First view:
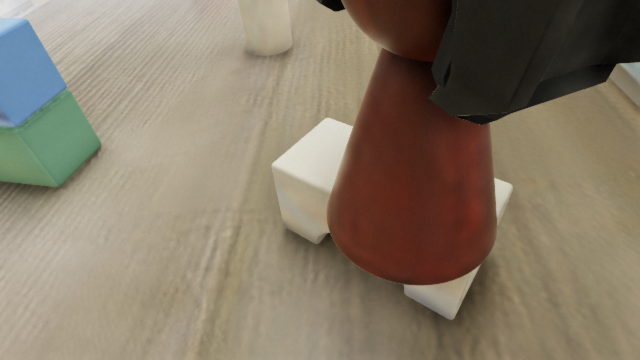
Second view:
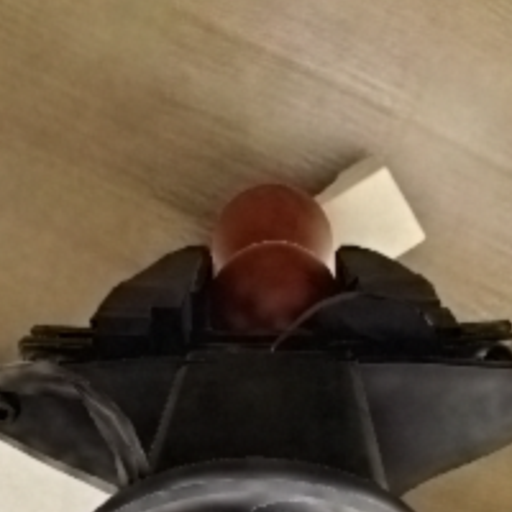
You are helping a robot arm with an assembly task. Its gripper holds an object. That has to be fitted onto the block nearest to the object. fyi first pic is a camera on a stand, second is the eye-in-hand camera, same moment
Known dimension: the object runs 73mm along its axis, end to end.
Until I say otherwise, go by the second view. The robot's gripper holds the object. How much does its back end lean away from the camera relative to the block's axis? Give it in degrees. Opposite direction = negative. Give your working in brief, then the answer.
Leading end at (272, 241)
50 mm back along its center line: (274, 297)
If it were straight, that would be at (272, 297)
The difference has a component of 0.3 px towards the camera
At about 3.73 px/mm, that's 0.3 / 3.73 = 0.1 mm
Its back end leans asin(0.1 / 50) = 0° that way
So: 0

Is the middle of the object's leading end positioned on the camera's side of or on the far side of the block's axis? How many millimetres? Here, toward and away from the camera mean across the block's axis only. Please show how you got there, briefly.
The second view: leading end at (272, 241), block at (327, 251)
The first view: leading end at (408, 215), block at (385, 173)
Let g be the gap along the axis, d the offset away from the second view's camera, and s the offset to the right in the second view
s ≈ -17.5 mm
In the second view it looks -7.9 mm out along the axis: 0.31 g + 0.94 d + 0.13 s = -7.9
In the first view it looks -9.8 mm out along the axis: 0.73 g + 0.44 d + 0.51 s = -9.8
Solving: g = 3.0 mm, d = -7.0 mm
So: Camera's side, 7.0 mm
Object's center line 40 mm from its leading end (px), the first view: (429, 57)
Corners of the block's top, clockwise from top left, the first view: (269, 164), (326, 115), (515, 183), (476, 261)
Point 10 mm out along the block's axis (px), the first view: (387, 145)
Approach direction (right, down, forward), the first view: [0.06, 0.72, 0.69]
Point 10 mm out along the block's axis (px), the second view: (330, 260)
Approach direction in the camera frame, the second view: [0.11, -0.17, 0.98]
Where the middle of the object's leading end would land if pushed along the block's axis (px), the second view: (272, 238)
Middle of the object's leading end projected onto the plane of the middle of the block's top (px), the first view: (406, 224)
